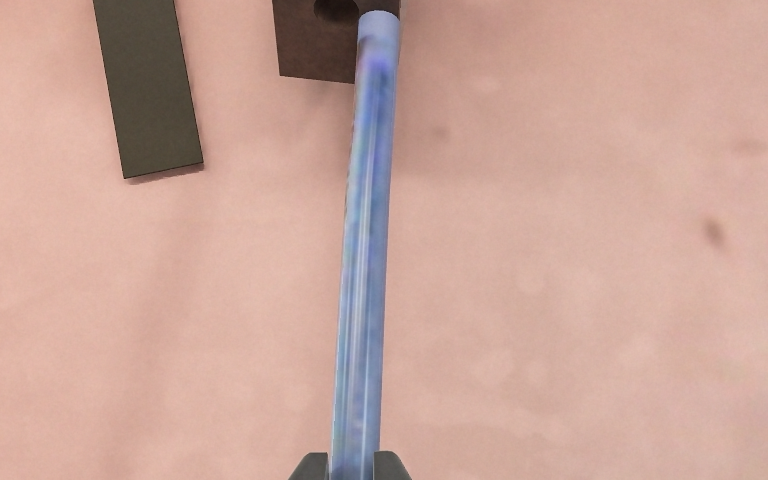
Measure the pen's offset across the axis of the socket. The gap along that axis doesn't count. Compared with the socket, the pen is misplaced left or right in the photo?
Right
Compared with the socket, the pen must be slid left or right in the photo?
Left
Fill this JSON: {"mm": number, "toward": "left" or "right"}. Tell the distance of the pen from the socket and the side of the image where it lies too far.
{"mm": 8.1, "toward": "right"}
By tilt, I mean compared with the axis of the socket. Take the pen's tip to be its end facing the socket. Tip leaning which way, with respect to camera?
Toward the camera.
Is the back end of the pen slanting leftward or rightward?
It slants rightward.
